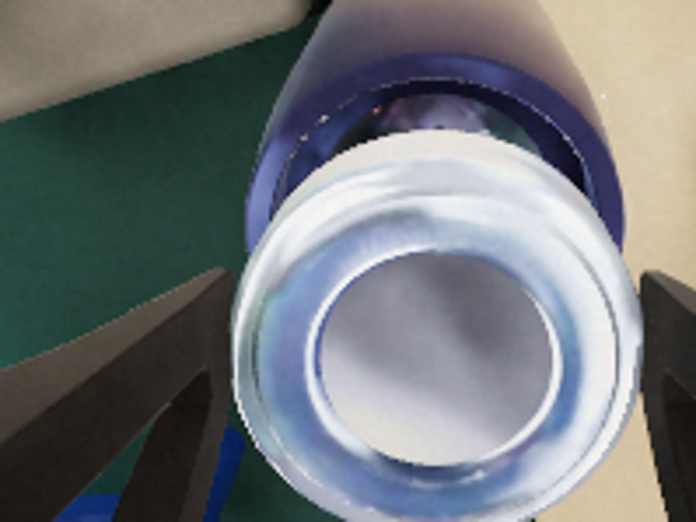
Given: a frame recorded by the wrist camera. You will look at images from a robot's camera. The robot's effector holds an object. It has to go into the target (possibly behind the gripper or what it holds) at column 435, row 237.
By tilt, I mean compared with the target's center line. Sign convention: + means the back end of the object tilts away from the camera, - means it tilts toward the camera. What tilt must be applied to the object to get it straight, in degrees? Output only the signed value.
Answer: +6
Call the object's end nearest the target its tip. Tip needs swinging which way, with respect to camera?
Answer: Toward the camera.
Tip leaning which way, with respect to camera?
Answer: Away from the camera.
